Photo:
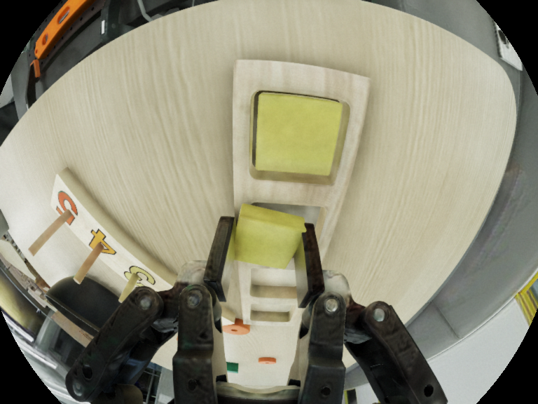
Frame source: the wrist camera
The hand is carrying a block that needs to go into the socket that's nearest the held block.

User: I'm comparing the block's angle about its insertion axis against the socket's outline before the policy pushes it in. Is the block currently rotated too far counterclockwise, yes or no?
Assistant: No.
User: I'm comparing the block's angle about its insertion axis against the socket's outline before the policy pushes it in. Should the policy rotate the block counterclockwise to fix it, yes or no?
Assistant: Yes.
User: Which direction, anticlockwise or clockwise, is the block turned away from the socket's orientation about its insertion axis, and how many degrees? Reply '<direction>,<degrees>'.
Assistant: clockwise,11.7
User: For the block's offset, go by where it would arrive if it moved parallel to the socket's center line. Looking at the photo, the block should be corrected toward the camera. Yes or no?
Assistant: No
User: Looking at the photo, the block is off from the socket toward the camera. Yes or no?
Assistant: Yes
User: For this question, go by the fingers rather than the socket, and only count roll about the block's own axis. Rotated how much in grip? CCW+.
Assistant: -11.7°
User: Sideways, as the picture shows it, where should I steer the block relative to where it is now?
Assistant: Further right
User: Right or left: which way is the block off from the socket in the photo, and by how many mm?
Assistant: Left, 10.2 mm
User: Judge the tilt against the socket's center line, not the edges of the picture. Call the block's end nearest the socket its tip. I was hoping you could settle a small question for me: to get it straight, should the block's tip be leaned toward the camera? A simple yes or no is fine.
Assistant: No
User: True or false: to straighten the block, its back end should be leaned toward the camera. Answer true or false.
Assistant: true
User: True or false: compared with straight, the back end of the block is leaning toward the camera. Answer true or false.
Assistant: false
